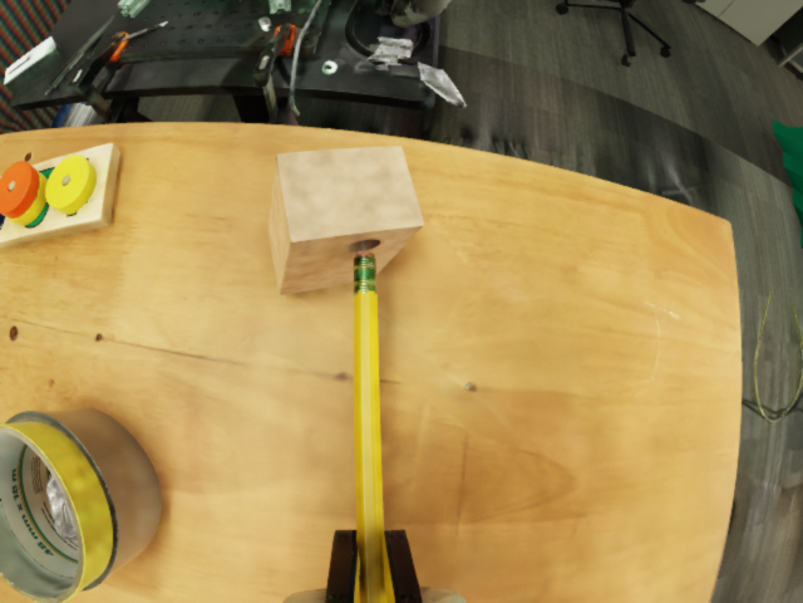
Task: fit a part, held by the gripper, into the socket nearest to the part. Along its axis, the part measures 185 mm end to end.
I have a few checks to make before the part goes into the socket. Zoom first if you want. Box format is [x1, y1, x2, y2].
[300, 210, 430, 340]
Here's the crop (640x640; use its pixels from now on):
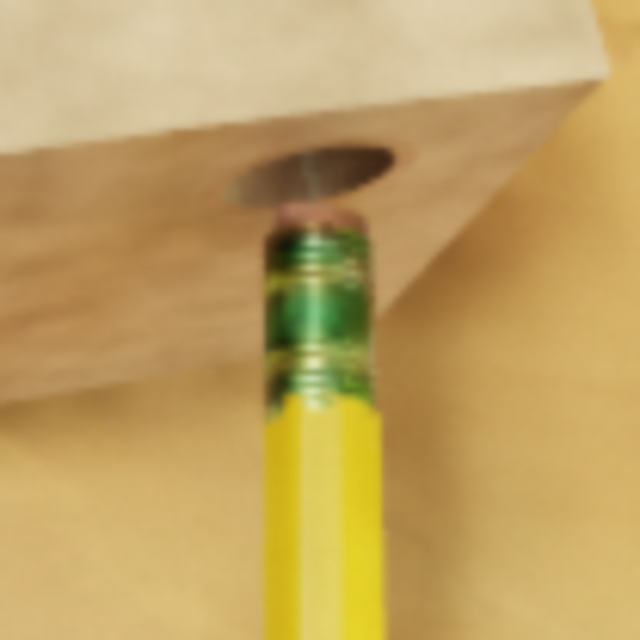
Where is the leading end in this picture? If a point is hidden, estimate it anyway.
[319, 204]
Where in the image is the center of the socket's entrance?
[310, 177]
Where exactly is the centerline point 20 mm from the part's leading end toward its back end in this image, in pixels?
[320, 436]
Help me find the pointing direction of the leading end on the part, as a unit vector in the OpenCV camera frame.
[-0.04, -0.92, 0.39]
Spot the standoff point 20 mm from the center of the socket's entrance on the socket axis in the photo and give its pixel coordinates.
[370, 423]
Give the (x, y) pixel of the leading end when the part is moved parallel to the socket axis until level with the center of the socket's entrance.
[316, 191]
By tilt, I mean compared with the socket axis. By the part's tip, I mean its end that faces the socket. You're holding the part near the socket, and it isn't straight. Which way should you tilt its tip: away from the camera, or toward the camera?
toward
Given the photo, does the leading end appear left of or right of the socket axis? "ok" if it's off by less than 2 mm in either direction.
ok
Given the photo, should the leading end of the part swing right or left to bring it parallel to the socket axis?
Left
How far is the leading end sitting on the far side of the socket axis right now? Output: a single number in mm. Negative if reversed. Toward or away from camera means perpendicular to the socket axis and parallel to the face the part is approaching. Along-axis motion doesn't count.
4.0
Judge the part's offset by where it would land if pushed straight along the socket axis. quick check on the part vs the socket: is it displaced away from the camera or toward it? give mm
away from the camera, 4.0 mm
